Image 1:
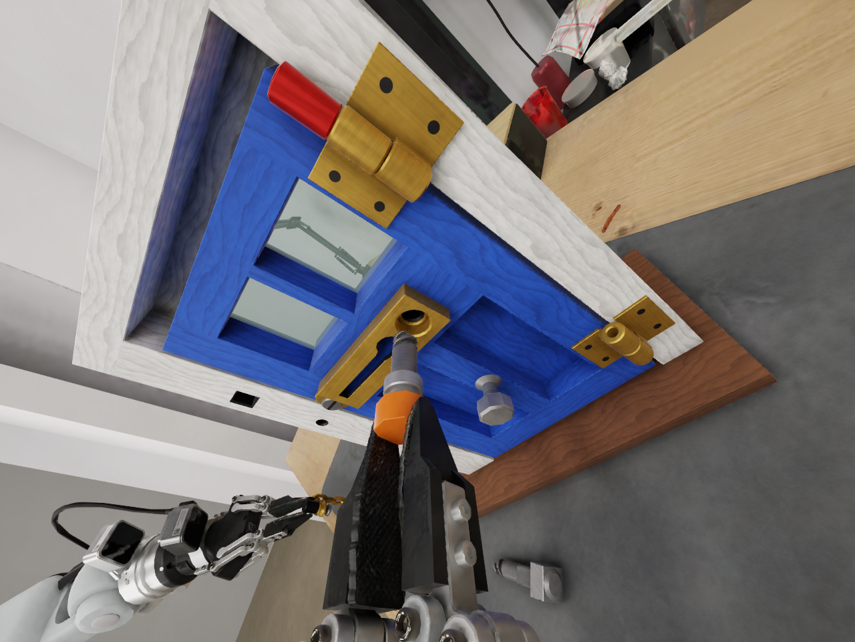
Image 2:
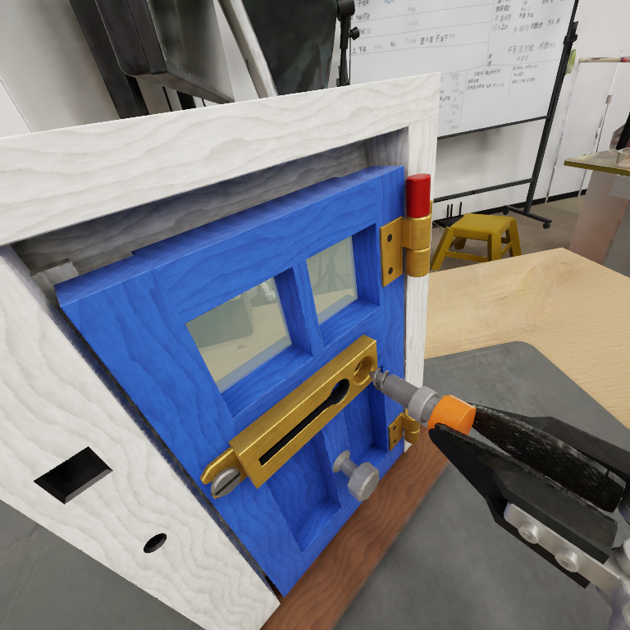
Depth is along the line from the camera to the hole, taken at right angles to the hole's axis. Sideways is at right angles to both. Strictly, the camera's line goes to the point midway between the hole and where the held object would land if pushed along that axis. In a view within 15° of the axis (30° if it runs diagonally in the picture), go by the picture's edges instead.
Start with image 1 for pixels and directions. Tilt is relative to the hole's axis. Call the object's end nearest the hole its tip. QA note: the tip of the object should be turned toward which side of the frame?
Left
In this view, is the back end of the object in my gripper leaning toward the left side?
Yes
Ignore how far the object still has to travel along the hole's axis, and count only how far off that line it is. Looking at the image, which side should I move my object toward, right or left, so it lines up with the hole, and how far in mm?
Right, 4.3 mm
